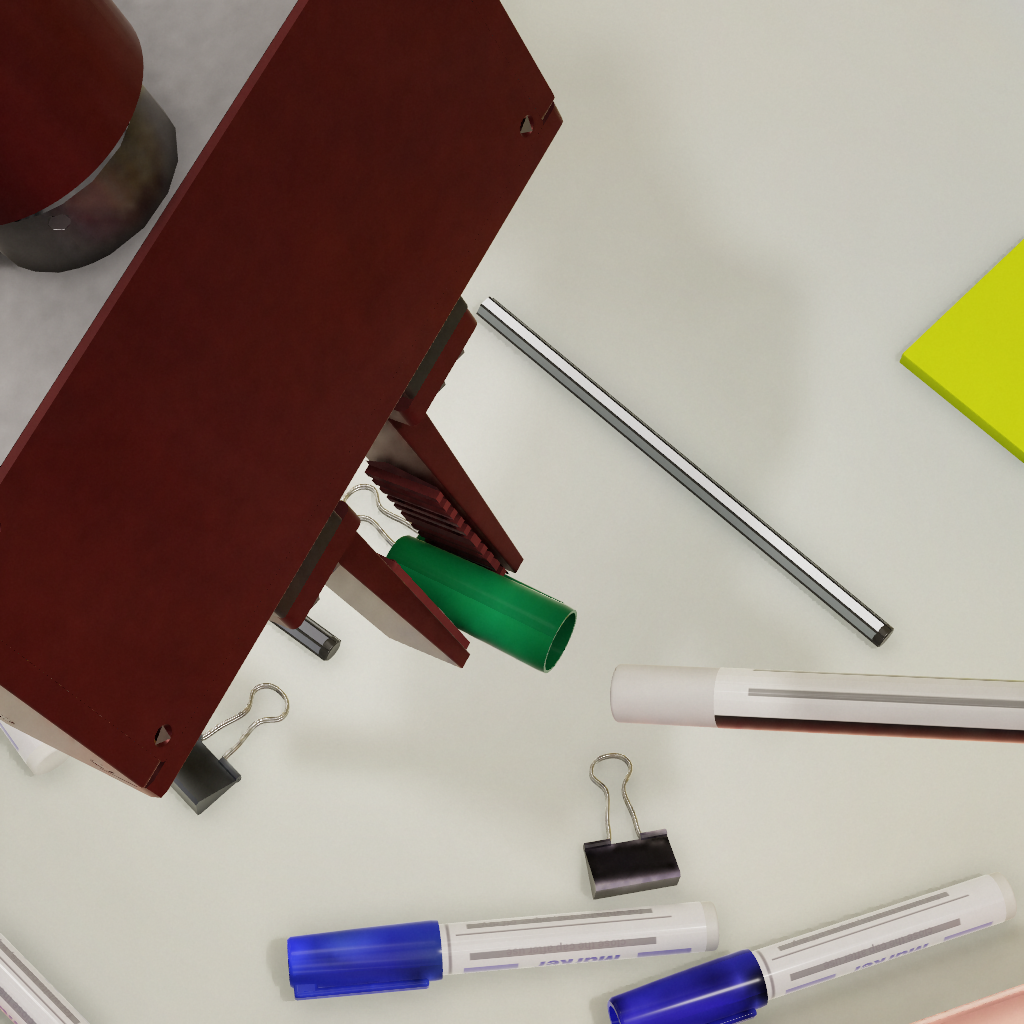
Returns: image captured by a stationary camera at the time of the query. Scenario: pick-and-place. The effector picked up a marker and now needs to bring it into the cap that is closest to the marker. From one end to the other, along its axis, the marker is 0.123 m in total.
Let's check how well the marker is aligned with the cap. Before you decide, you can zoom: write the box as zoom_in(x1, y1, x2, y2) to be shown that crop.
zoom_in(470, 540, 830, 900)
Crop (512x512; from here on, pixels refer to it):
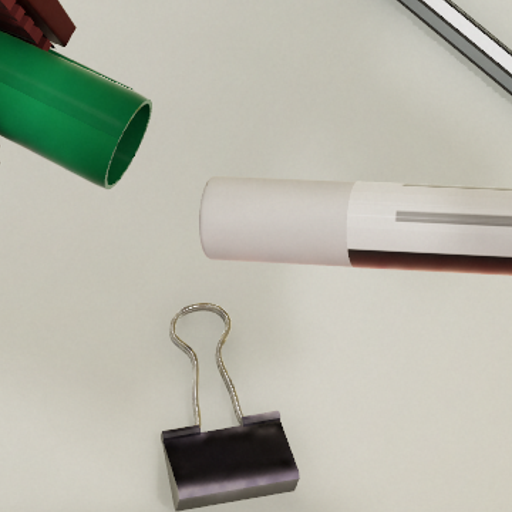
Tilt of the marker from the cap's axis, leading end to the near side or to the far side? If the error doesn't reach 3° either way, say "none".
far side
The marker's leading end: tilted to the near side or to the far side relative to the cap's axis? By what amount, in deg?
far side, 6°
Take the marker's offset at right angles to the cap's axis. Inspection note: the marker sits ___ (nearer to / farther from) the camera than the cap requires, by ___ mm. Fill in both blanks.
Farther from, 5.1 mm
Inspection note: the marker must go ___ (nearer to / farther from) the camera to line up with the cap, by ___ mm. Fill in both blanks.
Nearer to, 5.1 mm
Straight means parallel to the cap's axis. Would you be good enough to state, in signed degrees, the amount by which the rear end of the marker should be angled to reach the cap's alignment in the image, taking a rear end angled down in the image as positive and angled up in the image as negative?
+23°
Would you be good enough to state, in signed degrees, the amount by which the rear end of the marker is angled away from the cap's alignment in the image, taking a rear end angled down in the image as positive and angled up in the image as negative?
-23°
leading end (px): (208, 217)
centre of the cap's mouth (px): (128, 144)
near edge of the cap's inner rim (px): (119, 140)
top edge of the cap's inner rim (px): (148, 103)
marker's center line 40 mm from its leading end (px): (456, 229)
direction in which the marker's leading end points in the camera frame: [-0.95, -0.02, 0.31]
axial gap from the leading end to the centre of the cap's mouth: 15.8 mm
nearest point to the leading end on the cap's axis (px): (216, 187)
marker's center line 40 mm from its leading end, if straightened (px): (435, 328)
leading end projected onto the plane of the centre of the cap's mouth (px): (121, 175)
